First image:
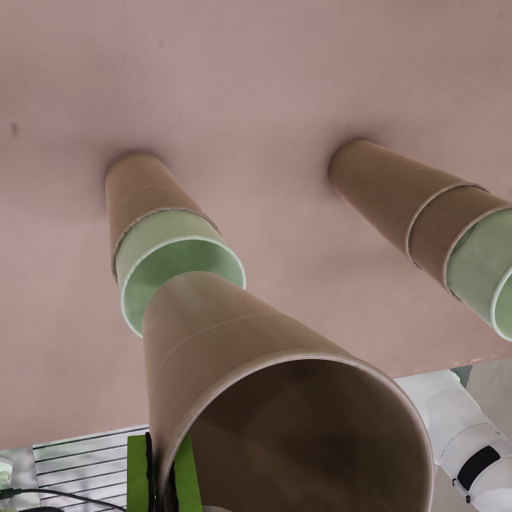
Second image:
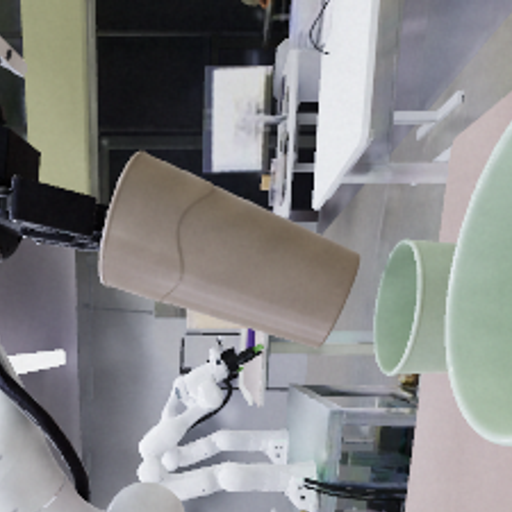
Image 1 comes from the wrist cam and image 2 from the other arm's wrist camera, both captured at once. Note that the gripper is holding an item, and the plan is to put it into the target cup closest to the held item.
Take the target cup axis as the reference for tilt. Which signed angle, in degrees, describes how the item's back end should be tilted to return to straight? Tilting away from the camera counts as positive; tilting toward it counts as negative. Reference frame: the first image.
+19°
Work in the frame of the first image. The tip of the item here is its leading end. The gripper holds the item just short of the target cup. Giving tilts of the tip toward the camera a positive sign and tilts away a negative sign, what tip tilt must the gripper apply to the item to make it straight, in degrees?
+19°
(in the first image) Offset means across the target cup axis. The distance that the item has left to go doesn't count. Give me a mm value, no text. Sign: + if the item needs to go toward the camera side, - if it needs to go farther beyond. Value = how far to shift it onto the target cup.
-4.9
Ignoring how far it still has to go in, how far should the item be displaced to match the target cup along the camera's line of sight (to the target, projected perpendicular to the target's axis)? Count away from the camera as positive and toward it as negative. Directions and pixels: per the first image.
+4.9 mm
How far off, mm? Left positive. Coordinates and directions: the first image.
1.2 mm
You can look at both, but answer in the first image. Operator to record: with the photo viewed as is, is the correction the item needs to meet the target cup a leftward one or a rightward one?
Rightward
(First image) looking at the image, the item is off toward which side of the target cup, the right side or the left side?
the left side
